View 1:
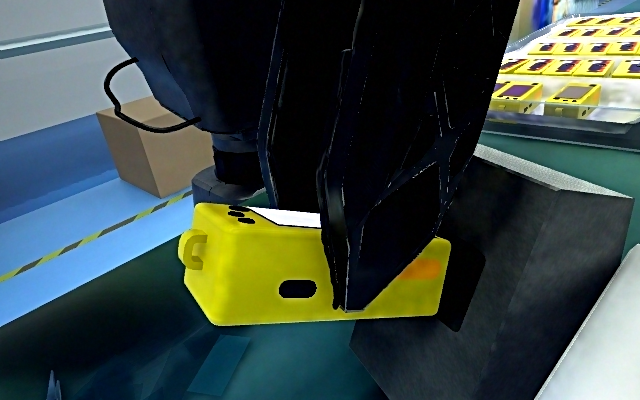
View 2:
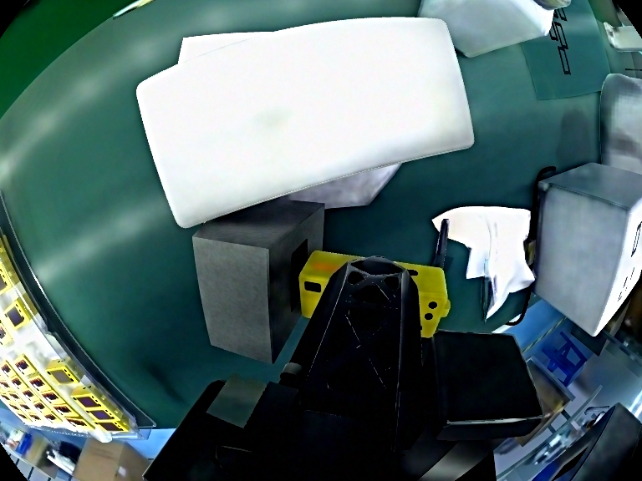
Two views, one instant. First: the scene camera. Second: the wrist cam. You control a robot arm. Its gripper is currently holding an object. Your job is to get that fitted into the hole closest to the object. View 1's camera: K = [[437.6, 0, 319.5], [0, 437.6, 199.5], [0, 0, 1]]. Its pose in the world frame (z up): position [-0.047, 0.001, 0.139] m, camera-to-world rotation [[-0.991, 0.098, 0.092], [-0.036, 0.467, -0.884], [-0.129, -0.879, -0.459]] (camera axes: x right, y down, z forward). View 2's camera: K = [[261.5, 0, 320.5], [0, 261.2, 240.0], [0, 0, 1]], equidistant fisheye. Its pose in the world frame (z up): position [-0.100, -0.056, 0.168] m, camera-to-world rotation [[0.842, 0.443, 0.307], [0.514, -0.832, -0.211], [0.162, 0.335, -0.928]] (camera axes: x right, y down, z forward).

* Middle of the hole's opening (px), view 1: [434, 269]
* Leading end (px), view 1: [414, 264]
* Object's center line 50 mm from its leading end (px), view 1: [248, 259]
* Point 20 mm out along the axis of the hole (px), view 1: [376, 270]
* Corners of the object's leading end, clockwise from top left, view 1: [393, 220], [456, 242], [440, 316], [380, 283]
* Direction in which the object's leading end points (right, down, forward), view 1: [0.85, 0.10, 0.51]
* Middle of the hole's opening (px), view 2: [299, 274]
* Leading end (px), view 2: [306, 283]
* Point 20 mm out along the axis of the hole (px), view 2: [343, 281]
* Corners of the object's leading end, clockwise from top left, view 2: [312, 249], [314, 290], [301, 317], [297, 274]
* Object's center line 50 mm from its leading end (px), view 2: [416, 300]
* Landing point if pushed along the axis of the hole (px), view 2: [299, 282]
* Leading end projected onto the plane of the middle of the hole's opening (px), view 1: [423, 264]
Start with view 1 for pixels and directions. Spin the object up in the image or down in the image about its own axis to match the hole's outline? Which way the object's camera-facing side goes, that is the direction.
Down
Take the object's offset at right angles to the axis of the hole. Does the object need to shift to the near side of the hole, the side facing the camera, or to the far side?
near
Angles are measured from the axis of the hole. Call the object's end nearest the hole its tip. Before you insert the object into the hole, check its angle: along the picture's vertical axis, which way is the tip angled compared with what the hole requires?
Down
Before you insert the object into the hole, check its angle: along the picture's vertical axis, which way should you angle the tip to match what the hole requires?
Up
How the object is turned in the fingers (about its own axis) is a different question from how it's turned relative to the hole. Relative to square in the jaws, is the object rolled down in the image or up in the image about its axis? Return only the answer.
Up
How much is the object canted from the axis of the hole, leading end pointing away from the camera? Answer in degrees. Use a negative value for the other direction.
1.8
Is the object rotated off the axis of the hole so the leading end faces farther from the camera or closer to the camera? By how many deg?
Farther, 1.8°
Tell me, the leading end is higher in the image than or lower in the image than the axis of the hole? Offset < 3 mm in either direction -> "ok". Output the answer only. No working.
ok
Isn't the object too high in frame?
Yes
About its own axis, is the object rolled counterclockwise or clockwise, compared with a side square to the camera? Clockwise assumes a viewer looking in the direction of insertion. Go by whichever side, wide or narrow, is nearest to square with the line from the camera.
Clockwise
